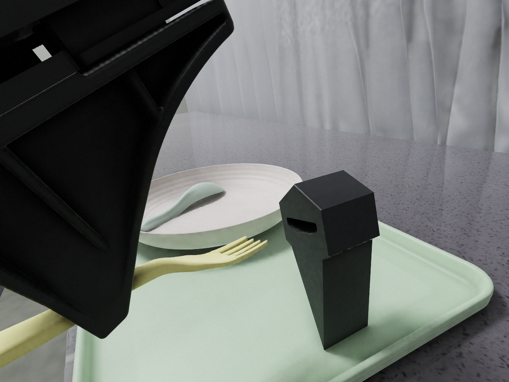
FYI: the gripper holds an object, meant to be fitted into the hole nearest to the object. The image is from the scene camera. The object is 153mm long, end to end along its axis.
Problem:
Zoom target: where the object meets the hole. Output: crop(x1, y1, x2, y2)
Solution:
crop(70, 82, 370, 382)
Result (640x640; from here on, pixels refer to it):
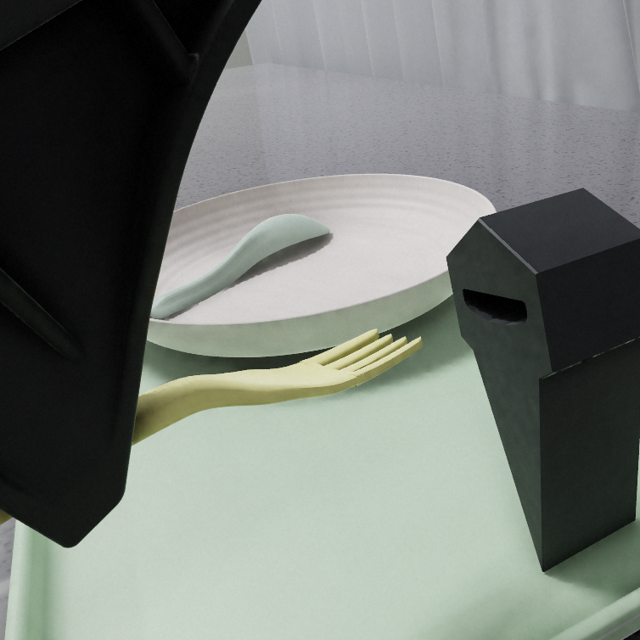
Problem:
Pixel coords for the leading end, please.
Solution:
[399, 338]
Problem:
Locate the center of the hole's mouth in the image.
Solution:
[493, 308]
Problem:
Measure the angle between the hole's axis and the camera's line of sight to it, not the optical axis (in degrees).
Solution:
60°
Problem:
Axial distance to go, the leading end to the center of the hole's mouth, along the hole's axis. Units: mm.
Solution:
21 mm
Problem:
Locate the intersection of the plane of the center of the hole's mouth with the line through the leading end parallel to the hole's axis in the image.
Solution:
[468, 313]
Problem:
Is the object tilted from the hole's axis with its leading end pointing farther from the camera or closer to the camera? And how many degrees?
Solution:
farther, 12°
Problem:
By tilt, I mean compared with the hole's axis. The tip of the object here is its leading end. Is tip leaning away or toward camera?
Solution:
away
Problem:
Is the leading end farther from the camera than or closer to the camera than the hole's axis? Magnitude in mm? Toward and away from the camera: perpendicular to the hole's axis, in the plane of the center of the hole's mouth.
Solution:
farther, 14 mm
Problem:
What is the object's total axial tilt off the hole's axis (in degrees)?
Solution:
14°
